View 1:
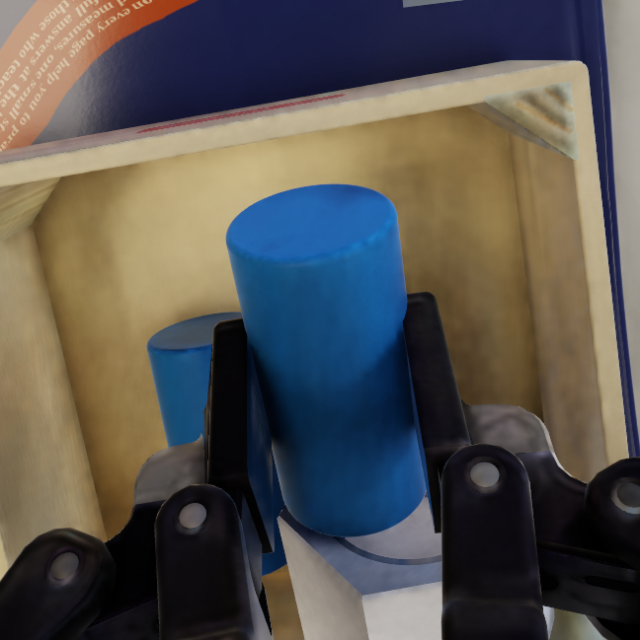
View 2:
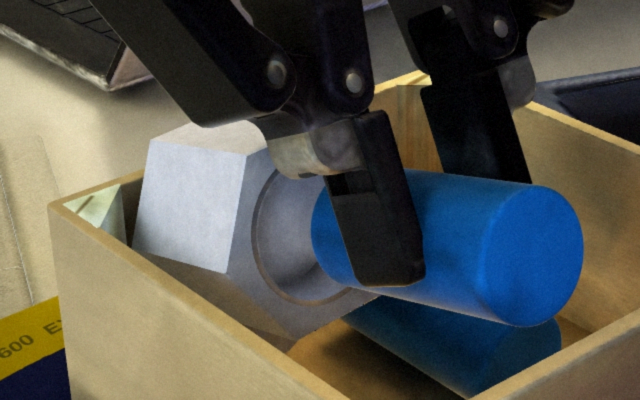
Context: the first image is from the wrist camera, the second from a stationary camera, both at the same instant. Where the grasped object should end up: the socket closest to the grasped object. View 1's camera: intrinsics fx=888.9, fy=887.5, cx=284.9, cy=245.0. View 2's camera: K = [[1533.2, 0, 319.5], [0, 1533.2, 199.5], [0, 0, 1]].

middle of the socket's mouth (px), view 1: (411, 491)
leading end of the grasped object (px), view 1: (355, 484)
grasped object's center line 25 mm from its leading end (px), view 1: (337, 384)
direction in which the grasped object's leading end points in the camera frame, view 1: [0.17, 0.88, 0.45]
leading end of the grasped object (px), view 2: (359, 224)
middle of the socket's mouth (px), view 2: (317, 227)
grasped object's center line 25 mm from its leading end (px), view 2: (426, 237)
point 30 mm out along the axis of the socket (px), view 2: (398, 244)
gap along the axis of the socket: 1 mm
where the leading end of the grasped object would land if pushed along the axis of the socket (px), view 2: (356, 224)
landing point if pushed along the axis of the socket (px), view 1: (355, 488)

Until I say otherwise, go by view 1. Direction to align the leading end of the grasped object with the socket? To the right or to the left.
right

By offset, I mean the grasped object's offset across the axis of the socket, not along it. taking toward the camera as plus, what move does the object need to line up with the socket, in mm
+3 mm

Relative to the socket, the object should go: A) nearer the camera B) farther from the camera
A

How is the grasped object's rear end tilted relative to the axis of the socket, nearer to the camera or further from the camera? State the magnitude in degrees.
1 degree nearer
